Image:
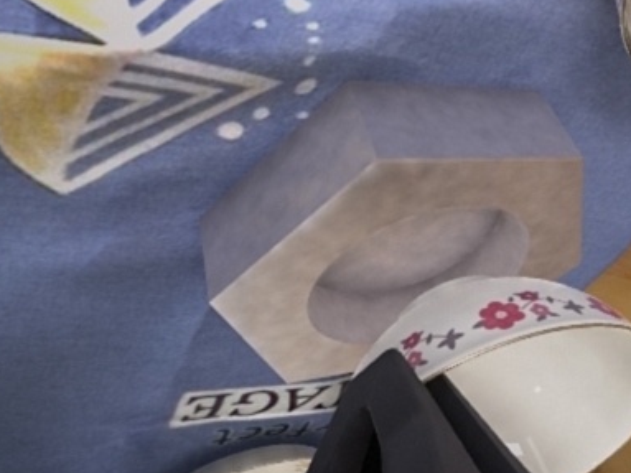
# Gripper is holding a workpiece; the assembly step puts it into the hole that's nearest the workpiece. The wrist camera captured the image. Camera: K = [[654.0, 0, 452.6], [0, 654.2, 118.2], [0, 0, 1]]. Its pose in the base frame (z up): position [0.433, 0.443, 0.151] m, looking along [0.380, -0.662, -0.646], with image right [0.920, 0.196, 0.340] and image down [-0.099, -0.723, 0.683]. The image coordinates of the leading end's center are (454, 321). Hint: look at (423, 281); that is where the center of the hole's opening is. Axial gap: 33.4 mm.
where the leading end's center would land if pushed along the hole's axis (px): (419, 229)
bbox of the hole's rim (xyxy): [306, 205, 529, 344]
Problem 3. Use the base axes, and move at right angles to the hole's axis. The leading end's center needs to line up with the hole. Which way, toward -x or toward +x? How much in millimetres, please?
7.0 mm +x
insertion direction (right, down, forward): [-0.34, -0.68, 0.65]
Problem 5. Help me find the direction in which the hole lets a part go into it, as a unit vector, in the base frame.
[0.00, 0.00, -1.00]
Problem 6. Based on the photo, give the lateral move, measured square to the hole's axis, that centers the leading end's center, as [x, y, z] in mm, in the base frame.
[7.0, -32.1, 0.0]
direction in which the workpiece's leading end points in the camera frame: [-0.33, -0.58, 0.74]
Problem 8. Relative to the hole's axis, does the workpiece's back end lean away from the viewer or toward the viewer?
toward
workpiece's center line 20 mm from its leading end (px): (479, 382)
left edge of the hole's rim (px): (312, 326)
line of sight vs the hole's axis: 62°
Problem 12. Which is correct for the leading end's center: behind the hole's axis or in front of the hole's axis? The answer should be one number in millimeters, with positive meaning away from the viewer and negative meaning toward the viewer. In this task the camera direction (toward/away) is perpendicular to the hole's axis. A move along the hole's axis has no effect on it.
-32.5
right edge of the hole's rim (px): (529, 238)
